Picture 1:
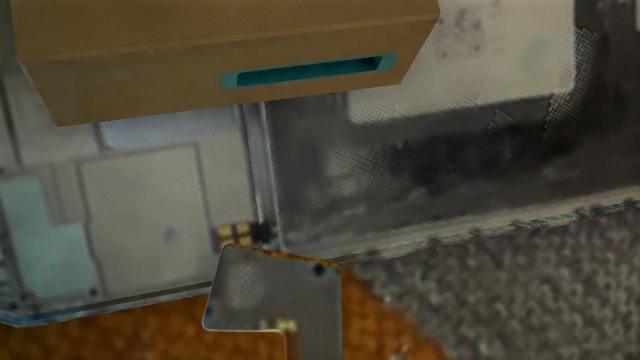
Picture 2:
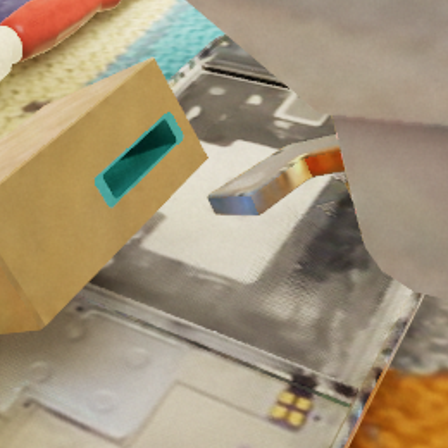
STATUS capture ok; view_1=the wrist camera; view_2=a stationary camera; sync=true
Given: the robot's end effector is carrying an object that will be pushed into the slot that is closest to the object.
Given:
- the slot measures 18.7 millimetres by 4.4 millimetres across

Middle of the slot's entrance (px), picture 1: x=309, y=71
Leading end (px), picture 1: x=278, y=248
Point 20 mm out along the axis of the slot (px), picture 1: x=340, y=222
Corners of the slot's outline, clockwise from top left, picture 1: x=237, y=72, x=383, y=55, x=376, y=70, x=236, y=87
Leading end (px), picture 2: x=243, y=182
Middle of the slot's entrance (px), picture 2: x=141, y=157
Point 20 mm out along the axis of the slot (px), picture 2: x=244, y=124
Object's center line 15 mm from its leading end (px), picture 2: x=330, y=167
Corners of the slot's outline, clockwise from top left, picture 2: x=101, y=175, x=164, y=117, x=177, y=140, x=115, y=200
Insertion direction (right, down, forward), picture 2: [-0.61, 0.14, 0.78]
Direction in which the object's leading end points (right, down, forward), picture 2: [-0.46, 0.03, 0.89]
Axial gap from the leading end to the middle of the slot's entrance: 21.0 mm
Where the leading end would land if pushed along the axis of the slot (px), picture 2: x=132, y=210
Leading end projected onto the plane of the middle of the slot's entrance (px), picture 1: x=250, y=94
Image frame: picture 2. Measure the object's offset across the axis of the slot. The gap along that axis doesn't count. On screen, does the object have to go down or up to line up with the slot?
Up
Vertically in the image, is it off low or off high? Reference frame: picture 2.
Low
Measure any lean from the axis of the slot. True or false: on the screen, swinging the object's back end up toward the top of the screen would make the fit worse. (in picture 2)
False
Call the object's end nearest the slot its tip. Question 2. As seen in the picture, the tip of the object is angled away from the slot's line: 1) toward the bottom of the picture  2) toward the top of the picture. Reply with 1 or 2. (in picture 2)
2
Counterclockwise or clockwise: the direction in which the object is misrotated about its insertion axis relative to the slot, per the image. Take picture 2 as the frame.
clockwise
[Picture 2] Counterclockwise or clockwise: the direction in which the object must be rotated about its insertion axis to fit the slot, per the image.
counterclockwise
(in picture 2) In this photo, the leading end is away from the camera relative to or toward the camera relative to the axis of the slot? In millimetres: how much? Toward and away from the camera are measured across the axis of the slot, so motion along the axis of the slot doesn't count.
Toward, 5.1 mm
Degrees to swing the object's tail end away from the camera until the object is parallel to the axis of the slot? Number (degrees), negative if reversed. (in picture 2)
12.3
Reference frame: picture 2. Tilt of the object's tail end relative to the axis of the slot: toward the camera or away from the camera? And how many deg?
Toward, 12.3 degrees
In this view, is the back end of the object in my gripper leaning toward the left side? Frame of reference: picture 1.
Yes
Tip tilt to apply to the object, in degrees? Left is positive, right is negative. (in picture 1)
+12.1°
